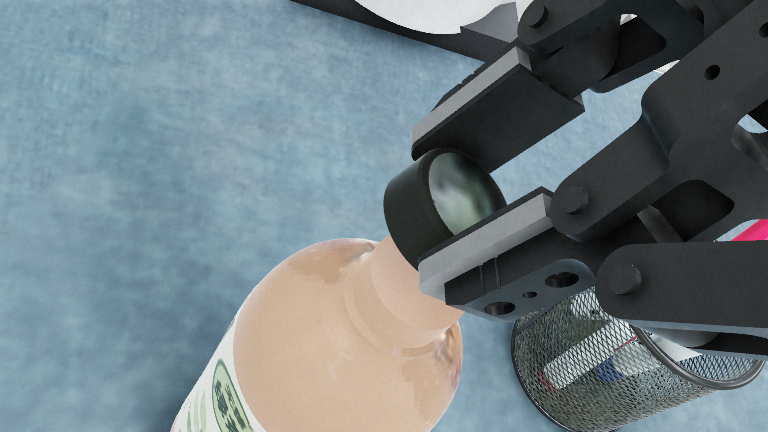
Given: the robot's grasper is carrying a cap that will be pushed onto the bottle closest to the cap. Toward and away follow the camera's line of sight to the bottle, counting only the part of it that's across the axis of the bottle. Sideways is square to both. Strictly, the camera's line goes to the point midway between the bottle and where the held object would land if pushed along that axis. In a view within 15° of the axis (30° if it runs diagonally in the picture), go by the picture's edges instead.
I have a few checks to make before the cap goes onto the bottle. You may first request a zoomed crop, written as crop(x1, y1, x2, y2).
crop(270, 132, 570, 432)
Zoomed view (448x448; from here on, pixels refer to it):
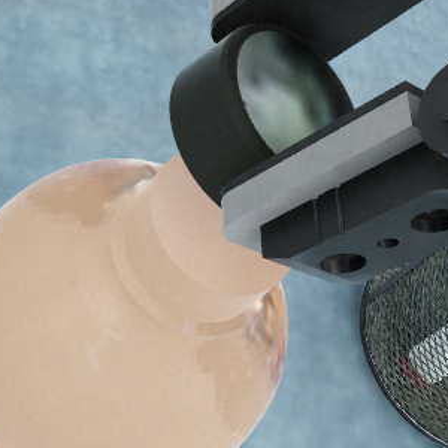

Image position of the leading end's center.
(237, 144)

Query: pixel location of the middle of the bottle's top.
(226, 218)

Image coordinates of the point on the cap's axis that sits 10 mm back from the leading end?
(279, 117)

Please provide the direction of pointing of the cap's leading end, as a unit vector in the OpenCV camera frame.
[-0.62, 0.42, 0.66]

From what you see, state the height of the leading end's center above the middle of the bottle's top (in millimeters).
5

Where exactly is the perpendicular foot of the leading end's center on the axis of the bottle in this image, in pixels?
(238, 205)

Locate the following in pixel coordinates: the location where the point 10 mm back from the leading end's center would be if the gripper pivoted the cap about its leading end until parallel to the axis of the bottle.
(265, 112)

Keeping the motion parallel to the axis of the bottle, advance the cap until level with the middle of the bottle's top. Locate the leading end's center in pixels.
(225, 157)

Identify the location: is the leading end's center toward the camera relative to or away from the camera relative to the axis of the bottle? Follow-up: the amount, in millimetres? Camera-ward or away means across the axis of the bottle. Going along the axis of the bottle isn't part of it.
9 mm away

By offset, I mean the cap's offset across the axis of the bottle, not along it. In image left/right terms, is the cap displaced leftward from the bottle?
Yes

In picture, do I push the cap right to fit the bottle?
Yes

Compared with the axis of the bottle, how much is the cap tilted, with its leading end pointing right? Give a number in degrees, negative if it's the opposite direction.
-12
